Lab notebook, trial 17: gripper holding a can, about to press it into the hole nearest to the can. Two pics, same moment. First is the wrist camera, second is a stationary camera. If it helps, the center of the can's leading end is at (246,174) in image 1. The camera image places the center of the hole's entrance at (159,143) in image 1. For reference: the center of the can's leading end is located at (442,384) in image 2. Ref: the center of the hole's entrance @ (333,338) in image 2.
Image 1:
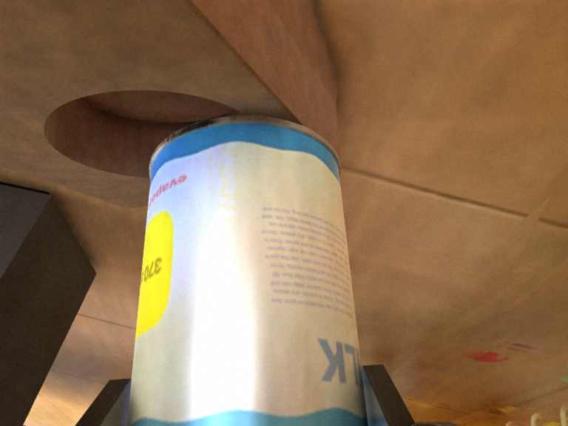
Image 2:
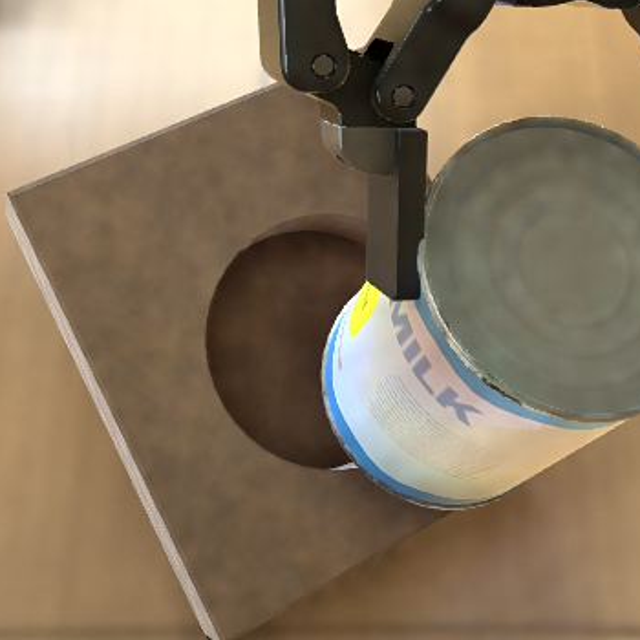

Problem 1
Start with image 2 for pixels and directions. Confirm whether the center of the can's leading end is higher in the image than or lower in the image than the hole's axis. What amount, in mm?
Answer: lower, 22.4 mm
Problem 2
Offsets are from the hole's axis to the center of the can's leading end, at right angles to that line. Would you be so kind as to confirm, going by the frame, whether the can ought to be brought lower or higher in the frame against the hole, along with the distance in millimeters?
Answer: Higher, 22.4 mm
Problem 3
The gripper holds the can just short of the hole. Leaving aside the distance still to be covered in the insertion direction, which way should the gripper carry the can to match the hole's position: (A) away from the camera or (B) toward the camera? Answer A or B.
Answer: B
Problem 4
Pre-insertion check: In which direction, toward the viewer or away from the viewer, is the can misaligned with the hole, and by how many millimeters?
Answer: Away from the viewer, 25.9 mm
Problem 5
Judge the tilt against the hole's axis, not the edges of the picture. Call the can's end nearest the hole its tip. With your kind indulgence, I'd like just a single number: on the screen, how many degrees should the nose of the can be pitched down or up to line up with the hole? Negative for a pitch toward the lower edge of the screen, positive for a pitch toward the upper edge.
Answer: +12°
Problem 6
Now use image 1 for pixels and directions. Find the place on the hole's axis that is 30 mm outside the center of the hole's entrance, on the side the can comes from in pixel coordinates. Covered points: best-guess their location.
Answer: (158,223)
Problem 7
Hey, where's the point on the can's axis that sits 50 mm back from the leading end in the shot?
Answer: (247,297)
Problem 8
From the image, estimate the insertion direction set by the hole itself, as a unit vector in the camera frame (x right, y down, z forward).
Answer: [-0.06, -0.96, 0.26]
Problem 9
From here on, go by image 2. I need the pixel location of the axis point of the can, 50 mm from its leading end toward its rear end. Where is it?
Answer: (499,330)
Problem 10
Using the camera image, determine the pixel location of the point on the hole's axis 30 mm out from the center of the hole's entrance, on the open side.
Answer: (360,327)
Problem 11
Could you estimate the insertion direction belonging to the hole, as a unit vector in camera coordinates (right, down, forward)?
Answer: [-0.30, 0.21, 0.93]
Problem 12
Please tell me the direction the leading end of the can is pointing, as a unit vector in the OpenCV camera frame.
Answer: [-0.27, 0.41, 0.87]
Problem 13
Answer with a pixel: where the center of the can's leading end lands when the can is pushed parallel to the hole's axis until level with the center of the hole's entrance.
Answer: (434,386)
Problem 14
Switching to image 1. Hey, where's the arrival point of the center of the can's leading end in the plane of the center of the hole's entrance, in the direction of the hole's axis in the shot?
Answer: (245,155)
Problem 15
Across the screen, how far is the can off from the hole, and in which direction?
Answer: 32.4 mm to the right
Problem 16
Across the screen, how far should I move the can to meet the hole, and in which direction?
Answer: 32.4 mm to the left
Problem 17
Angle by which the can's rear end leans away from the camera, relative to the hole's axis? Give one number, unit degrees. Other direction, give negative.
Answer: -12
